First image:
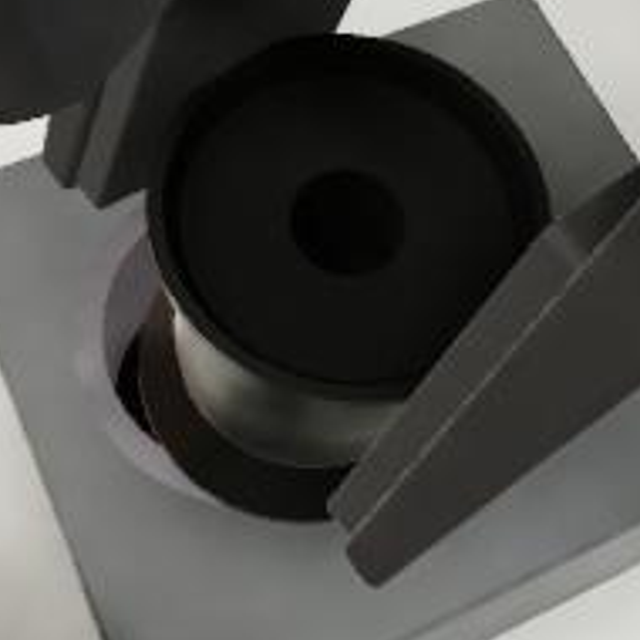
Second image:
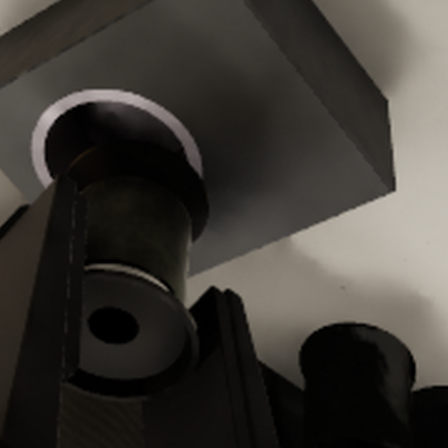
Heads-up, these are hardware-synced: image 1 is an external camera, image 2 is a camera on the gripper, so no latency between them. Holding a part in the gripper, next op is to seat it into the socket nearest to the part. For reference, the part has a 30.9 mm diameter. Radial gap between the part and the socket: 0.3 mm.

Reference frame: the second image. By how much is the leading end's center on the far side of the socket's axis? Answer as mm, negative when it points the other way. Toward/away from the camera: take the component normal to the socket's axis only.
3.6
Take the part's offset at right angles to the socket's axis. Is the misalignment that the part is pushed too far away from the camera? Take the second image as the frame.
Yes
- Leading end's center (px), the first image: (302, 362)
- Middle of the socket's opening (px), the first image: (261, 324)
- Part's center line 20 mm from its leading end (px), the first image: (329, 279)
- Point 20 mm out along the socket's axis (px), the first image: (267, 234)
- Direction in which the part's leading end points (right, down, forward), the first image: [-0.18, 0.49, 0.85]
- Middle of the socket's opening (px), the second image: (115, 162)
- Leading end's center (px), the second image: (134, 199)
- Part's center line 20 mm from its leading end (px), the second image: (121, 276)
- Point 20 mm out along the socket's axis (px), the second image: (93, 231)
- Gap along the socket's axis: 4.8 mm
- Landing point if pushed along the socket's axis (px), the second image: (139, 183)
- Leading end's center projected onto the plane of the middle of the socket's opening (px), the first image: (299, 380)
